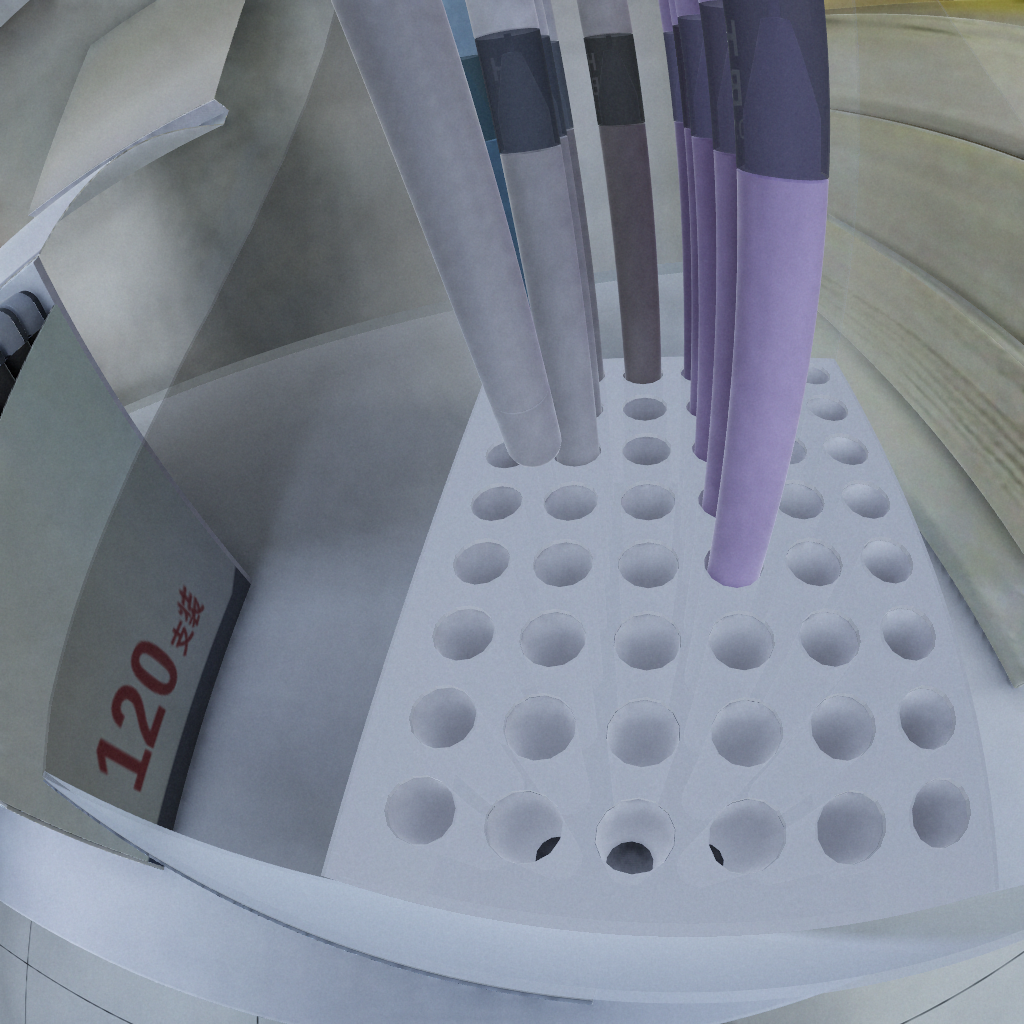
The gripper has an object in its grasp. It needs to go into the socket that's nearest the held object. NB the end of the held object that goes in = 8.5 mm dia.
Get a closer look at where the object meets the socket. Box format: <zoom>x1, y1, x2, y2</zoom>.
<zoom>350, 290, 730, 670</zoom>
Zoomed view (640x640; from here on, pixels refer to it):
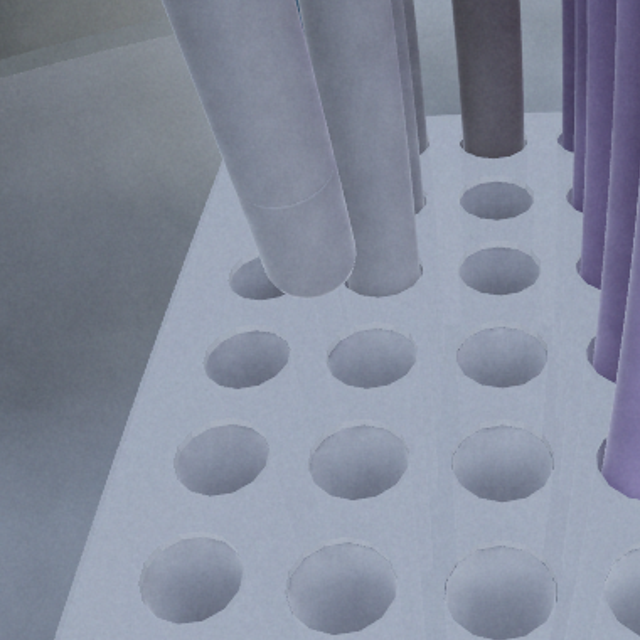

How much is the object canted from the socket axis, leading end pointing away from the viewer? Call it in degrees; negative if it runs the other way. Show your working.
If it were straight, the object would be seen about 51° from end-on
It's seen about 39° from end-on
Its top leans 51 - 39 = 12° toward the viewer, so its leading end points away from the viewer
Answer: 12

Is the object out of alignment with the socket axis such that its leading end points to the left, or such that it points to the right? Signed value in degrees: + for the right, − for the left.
3

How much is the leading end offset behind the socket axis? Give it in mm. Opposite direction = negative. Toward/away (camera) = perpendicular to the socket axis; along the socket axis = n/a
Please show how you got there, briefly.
Leading end at [312, 266], socket at [371, 354]
Gap along the axis ≈ 14.4 mm
Pushed straight in, it lands at [334, 373]
Its miss has a component of 12.3 px toward the viewer
Scale that way ≈ 6.84 px/mm
Offset = 12.3 / 6.84 = 1.8 mm
Answer: -1.8

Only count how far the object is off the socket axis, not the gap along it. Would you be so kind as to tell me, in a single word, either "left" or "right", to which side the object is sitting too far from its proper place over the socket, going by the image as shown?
left

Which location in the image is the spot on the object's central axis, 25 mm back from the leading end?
[248, 57]

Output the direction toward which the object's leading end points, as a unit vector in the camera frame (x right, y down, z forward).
[0.22, 0.51, 0.83]

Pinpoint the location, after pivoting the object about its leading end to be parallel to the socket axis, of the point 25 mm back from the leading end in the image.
[260, 19]

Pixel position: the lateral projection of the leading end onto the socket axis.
[354, 247]
